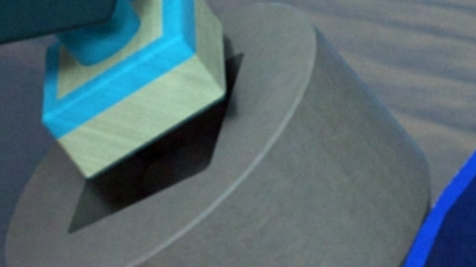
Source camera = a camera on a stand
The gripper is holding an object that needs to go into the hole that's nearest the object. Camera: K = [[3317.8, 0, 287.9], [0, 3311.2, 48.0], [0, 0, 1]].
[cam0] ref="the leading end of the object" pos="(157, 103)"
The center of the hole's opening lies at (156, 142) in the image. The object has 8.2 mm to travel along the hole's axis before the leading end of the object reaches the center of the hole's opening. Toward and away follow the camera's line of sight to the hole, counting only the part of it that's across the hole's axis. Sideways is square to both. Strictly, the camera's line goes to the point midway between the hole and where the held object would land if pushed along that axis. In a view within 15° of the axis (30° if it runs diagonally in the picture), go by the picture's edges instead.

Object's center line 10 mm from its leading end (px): (127, 64)
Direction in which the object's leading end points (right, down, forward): [0.55, 0.75, 0.38]
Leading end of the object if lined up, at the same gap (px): (129, 113)
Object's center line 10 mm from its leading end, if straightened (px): (124, 67)
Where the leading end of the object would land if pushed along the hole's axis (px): (184, 133)
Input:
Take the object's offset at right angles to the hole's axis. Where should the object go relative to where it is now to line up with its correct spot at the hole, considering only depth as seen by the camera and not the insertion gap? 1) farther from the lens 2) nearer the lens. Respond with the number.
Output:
1
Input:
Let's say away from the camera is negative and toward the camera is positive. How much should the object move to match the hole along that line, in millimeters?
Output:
-5.5 mm
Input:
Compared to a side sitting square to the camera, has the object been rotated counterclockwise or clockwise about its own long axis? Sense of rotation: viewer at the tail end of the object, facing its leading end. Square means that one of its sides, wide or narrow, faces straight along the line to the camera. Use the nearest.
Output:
Clockwise
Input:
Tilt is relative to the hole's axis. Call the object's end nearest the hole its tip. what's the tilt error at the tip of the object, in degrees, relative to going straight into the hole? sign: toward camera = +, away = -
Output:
+2°
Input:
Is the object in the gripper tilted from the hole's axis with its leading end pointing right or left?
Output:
Left
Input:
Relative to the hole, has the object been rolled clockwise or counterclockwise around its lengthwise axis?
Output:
Counterclockwise
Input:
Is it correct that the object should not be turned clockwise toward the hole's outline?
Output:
No
